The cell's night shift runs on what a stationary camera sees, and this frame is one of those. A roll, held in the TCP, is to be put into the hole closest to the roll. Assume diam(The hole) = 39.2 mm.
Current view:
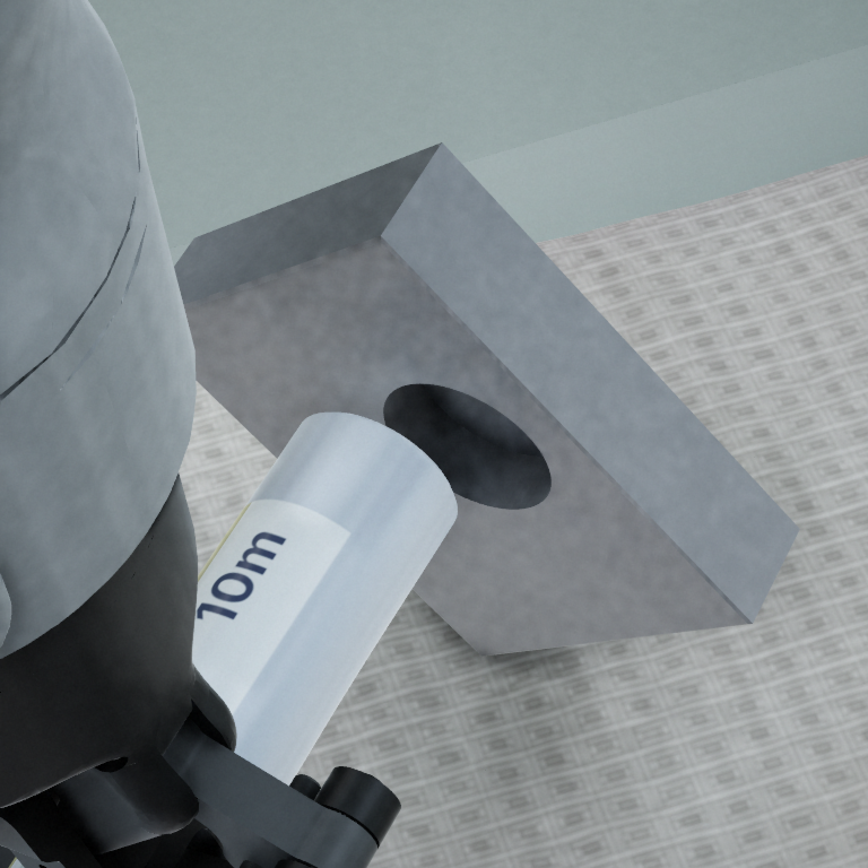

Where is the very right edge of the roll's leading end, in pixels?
[457, 517]

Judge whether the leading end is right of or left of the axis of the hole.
Left

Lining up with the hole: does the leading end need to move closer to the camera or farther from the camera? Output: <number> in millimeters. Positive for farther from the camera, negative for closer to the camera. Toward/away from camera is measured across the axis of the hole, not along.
-6.4

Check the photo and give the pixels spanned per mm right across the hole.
4.8

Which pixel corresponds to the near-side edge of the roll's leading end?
[402, 430]

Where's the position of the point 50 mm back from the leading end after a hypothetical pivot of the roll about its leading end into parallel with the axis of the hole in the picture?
[263, 658]

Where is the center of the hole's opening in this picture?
[466, 447]

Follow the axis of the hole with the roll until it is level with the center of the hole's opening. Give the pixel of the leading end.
[405, 428]

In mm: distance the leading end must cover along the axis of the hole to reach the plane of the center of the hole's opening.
11.4 mm

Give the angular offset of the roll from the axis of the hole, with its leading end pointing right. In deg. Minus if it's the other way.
1

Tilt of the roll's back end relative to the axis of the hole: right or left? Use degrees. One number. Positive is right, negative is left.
-1

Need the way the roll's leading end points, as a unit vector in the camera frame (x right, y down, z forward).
[0.47, -0.74, 0.49]

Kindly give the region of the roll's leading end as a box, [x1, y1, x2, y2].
[301, 407, 460, 528]
